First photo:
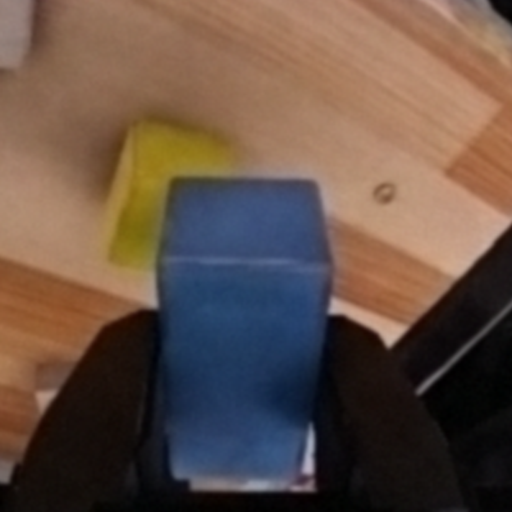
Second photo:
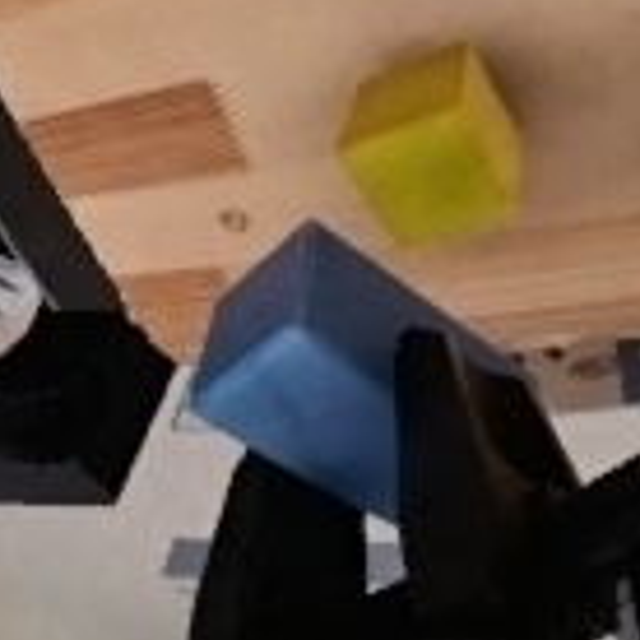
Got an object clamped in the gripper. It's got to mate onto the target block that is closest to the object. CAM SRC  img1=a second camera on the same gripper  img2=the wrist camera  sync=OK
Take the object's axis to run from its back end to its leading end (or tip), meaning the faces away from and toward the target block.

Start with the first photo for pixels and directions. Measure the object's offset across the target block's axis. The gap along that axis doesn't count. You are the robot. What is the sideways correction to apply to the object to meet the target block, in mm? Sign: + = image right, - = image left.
-13 mm

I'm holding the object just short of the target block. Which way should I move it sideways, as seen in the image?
Left.

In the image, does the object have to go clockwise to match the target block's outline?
Yes.

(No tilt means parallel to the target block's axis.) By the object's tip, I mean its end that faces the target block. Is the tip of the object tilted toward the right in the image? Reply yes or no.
yes

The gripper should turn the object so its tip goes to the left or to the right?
So the tip goes to the left.

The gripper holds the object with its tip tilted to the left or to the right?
The tip is tilted to the right.

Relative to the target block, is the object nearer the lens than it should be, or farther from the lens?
Nearer

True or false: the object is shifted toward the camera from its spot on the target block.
True

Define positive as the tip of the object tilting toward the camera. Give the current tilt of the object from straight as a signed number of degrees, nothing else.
-4.4

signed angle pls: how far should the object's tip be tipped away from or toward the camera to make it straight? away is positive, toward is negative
-4.4°

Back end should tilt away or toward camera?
away
